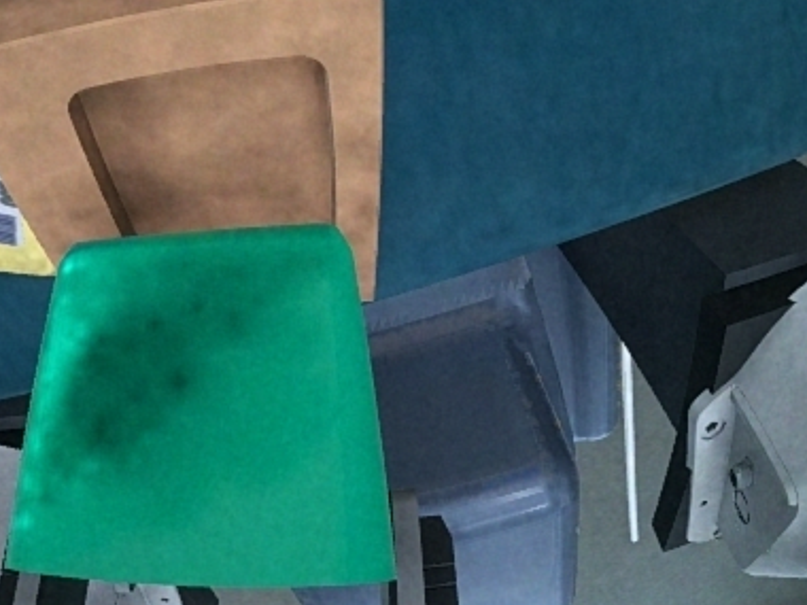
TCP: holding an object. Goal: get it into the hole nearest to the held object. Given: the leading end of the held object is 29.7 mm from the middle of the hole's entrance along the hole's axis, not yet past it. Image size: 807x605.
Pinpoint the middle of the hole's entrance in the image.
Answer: [218, 187]

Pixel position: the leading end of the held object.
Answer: [225, 300]

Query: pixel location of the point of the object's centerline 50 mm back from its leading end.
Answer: [223, 509]

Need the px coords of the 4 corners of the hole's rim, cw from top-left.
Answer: [56, 92], [328, 49], [338, 261], [143, 282]

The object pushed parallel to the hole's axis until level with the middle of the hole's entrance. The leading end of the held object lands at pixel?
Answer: [223, 208]

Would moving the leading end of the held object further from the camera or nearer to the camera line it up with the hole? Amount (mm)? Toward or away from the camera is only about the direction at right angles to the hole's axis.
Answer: nearer, 8 mm

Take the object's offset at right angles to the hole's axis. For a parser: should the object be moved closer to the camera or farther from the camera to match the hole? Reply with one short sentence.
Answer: It should be moved closer to the camera.

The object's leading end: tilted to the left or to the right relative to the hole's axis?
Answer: right

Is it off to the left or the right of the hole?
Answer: right

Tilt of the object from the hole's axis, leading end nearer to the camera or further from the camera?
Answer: nearer

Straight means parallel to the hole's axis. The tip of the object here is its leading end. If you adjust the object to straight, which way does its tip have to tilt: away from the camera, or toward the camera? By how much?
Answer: Away from the camera, 9 degrees

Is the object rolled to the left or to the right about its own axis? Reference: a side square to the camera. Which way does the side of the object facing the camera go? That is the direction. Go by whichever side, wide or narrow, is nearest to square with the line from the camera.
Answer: left
